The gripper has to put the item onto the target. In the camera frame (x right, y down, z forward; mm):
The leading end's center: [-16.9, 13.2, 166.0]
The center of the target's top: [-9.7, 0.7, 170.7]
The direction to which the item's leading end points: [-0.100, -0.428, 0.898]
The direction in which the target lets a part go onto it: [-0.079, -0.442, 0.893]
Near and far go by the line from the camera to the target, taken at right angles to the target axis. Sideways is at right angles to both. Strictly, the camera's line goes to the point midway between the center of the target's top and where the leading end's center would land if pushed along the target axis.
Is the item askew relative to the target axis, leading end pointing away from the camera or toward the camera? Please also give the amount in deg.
Away, 1°
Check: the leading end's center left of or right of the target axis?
Left
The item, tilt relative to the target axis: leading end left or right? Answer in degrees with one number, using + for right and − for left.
-1
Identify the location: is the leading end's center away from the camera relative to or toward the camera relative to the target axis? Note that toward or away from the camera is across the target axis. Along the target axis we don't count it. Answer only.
Away
